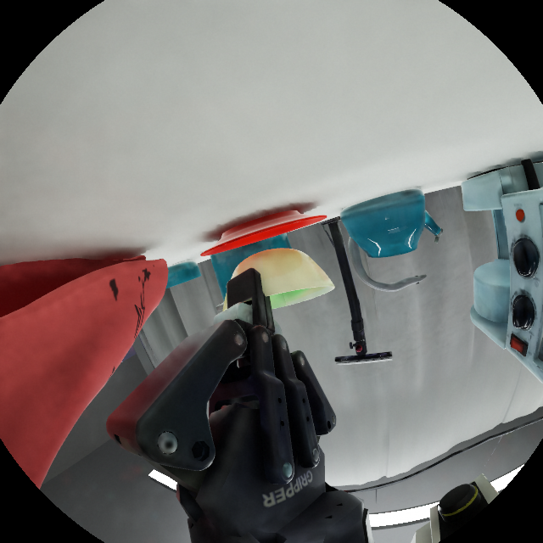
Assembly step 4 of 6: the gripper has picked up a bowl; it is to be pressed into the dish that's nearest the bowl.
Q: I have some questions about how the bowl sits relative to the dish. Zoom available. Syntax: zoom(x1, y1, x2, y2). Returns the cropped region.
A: zoom(150, 110, 380, 340)
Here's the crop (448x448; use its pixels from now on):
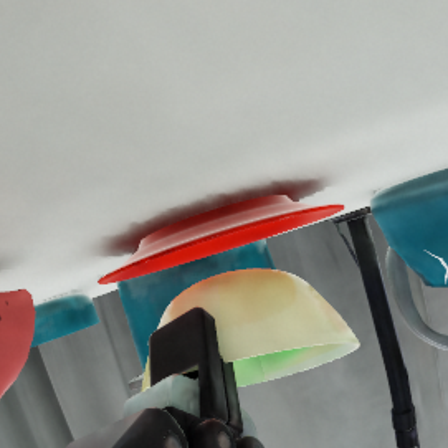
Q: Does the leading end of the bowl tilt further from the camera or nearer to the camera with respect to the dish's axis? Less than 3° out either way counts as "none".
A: Further
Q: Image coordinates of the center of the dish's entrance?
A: (218, 246)
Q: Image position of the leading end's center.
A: (231, 284)
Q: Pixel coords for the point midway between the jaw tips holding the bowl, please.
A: (188, 328)
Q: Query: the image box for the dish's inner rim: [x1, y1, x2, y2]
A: [112, 212, 323, 280]
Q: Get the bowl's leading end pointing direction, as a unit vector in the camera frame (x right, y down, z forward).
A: [-0.21, -0.94, 0.26]
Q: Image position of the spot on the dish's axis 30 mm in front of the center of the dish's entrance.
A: (241, 319)
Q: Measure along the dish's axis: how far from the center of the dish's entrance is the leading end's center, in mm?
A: 15.8 mm
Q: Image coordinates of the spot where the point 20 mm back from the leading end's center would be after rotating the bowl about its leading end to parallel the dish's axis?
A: (246, 332)
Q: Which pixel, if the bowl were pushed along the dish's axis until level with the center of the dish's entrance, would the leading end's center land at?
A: (219, 245)
